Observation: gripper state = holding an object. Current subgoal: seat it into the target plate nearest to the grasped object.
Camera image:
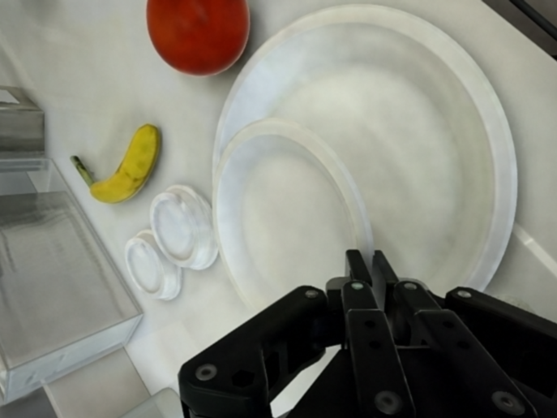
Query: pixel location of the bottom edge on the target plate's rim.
(360, 339)

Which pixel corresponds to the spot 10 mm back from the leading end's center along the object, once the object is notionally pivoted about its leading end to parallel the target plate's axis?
(277, 238)

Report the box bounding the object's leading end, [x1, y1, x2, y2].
[237, 151, 354, 312]

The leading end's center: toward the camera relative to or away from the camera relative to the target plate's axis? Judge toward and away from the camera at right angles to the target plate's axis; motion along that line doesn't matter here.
Away

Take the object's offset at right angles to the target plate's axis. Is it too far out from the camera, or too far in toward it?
Too far out from the camera, 23 mm.

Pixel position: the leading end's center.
(286, 235)

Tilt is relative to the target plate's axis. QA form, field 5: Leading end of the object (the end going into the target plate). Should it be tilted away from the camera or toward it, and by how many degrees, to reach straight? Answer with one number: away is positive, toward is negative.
9°

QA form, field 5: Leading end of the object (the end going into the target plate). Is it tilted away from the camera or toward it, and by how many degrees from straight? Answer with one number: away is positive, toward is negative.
-9°

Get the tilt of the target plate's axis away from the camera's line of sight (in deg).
32

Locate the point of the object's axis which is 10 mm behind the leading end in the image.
(275, 238)

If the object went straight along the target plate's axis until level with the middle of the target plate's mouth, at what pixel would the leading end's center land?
(302, 230)

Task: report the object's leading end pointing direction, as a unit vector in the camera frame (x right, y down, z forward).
[0.68, -0.23, 0.70]

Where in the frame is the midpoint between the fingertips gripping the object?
(362, 266)

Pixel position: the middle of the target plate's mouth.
(320, 197)
